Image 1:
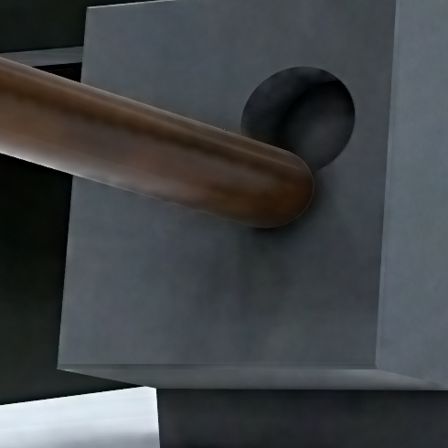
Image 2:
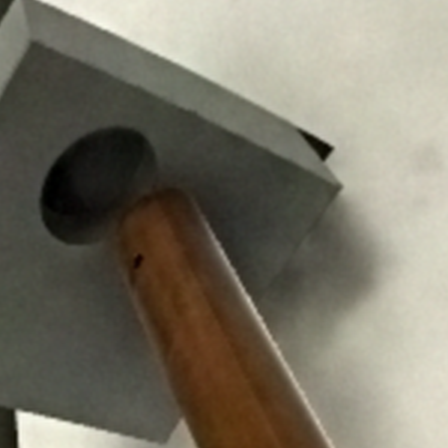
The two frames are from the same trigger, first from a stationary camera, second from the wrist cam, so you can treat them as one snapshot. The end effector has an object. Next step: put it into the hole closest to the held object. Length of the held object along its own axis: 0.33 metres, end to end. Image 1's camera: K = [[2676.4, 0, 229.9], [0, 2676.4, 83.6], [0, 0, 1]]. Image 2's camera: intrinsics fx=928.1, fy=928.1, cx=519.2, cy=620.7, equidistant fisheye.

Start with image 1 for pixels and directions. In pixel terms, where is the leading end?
(276, 190)
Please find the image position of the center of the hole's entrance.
(297, 120)
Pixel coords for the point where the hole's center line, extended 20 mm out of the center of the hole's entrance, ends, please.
(224, 95)
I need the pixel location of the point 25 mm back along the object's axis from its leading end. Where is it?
(185, 163)
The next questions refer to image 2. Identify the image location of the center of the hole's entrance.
(98, 187)
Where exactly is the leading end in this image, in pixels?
(152, 225)
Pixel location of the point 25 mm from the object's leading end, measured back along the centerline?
(191, 305)
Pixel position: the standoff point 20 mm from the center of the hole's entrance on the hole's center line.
(120, 247)
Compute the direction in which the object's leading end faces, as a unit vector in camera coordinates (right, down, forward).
[-0.50, -0.75, 0.44]
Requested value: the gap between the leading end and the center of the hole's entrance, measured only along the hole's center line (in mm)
1.4
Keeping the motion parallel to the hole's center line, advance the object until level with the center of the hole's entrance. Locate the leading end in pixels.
(150, 221)
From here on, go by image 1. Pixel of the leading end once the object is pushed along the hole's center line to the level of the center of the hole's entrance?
(280, 192)
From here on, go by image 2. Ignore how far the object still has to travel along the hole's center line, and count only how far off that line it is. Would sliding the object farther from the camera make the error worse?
Yes
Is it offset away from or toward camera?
Away
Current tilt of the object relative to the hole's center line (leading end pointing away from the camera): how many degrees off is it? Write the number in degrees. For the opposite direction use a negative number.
0
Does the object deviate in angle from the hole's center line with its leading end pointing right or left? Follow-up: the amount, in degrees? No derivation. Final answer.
1° left
